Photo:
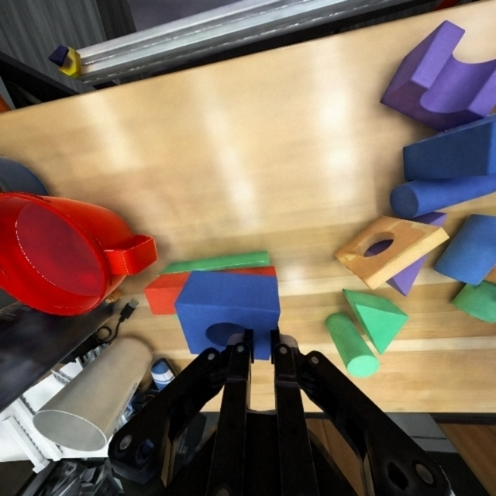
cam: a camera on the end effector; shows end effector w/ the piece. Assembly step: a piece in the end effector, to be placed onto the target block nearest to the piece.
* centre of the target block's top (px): (210, 300)
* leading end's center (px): (234, 300)
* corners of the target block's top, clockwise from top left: (142, 290), (278, 281), (279, 310), (152, 316)
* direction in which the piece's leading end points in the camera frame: [0.06, -0.55, 0.83]
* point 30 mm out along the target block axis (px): (201, 320)
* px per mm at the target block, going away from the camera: 0.7
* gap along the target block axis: 11.3 mm
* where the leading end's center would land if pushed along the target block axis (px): (236, 293)
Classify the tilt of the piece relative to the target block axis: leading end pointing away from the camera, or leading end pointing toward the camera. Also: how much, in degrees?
toward, 13°
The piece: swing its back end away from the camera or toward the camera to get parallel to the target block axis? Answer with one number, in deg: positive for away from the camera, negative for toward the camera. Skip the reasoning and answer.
-13
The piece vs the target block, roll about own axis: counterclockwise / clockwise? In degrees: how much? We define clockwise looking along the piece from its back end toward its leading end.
clockwise, 10°
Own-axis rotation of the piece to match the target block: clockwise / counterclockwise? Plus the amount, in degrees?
counterclockwise, 10°
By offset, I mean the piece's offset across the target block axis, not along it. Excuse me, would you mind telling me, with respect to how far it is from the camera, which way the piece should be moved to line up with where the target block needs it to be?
Farther from the camera
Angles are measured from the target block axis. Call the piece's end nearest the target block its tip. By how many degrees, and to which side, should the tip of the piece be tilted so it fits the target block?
4° to the right
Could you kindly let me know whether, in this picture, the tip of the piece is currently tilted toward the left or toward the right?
The tip is tilted toward the left.
